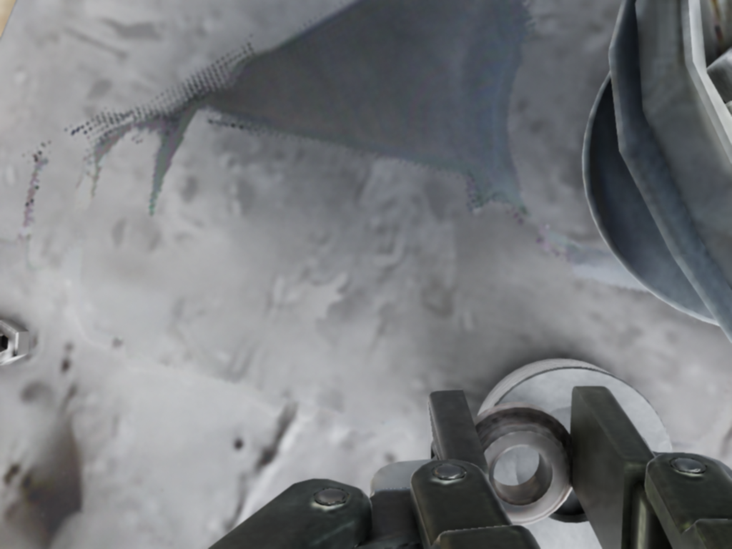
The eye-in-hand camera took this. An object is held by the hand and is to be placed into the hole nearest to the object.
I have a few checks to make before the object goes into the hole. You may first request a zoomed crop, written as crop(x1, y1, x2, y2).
crop(342, 159, 732, 549)
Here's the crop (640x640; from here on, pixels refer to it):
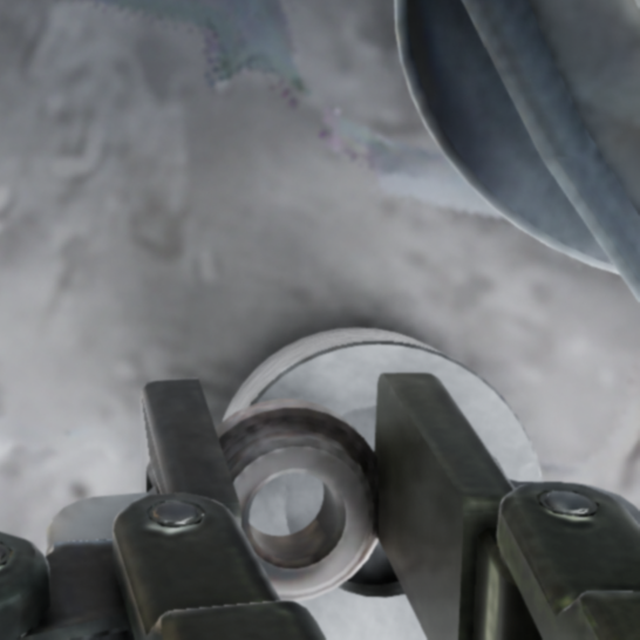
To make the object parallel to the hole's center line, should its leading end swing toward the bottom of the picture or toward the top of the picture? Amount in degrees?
down, 6 degrees
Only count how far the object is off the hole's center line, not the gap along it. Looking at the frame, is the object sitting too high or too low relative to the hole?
Too high
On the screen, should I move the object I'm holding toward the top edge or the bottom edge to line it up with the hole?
bottom
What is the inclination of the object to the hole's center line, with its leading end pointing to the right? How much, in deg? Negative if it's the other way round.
-5
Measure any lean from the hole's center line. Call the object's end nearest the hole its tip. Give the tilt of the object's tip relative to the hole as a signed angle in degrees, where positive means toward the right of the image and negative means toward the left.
-5°
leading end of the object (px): (280, 492)
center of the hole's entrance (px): (381, 501)
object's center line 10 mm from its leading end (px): (294, 517)
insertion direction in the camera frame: [0.09, 0.01, 1.00]
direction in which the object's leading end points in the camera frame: [0.00, -0.08, 1.00]
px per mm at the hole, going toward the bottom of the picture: 7.4
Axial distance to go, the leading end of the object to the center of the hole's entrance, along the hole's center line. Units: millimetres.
Can't tell exactly from nearly end-on: about 0 to 15 mm. A side view would settle it.
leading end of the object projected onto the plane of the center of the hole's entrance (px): (274, 478)
